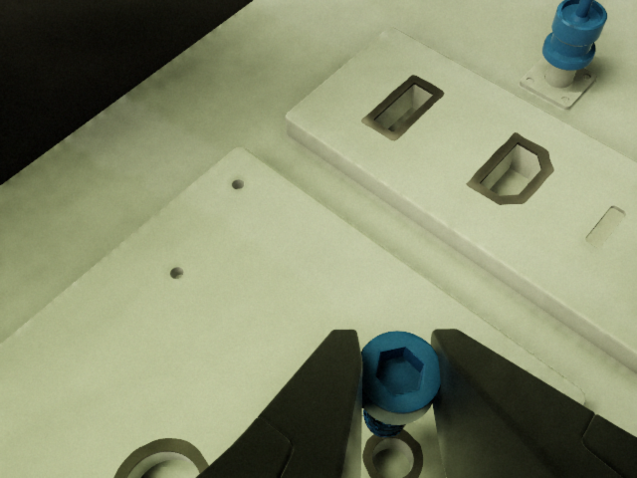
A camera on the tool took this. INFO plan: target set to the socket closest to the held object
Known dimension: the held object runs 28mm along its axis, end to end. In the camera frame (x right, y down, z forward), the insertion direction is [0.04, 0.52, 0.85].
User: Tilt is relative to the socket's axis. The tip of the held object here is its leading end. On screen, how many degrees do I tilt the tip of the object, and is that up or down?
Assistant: 3°, down
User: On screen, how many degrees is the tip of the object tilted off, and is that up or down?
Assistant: 3°, up
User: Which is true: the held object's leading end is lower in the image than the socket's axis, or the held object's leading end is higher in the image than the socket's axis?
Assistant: Higher
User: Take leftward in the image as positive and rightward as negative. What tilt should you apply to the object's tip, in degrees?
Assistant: -2°
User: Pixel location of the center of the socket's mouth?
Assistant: (393, 457)
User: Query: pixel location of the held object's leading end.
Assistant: (385, 415)
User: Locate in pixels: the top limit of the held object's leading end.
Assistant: (384, 393)
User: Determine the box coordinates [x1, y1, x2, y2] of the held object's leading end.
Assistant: [363, 393, 407, 437]
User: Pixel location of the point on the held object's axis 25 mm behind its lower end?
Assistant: (397, 376)
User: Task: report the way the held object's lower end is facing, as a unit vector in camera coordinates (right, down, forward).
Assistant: [0.01, 0.47, 0.88]
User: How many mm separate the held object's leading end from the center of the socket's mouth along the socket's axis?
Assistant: Hard to tell when looking along the axis: roughly 11 to 27 mm. A side view would settle it.
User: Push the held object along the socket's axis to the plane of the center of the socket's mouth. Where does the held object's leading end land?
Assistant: (380, 443)
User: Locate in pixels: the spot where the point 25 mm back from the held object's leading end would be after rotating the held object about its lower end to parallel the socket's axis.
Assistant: (392, 367)
